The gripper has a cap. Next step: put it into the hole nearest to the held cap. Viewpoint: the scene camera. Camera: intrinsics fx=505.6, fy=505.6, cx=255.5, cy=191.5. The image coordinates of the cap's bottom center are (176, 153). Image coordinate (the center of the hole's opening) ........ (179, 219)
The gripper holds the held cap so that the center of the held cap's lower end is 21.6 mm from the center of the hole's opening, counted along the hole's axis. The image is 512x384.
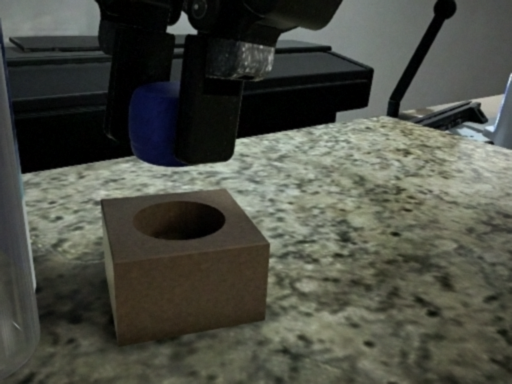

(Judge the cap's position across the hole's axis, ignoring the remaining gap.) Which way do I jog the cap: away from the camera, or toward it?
toward
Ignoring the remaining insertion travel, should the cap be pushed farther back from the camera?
No.
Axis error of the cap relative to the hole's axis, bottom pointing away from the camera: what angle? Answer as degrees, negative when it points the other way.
1
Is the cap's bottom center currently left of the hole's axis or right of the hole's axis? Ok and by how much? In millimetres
Left, 0.8 mm
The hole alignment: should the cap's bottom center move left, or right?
Right
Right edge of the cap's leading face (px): (219, 153)
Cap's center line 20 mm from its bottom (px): (175, 96)
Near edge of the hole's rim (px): (179, 240)
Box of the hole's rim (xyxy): [132, 201, 225, 240]
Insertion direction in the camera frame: [-0.05, 0.93, 0.37]
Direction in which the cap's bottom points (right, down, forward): [-0.04, 0.92, 0.39]
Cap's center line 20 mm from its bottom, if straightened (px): (176, 96)
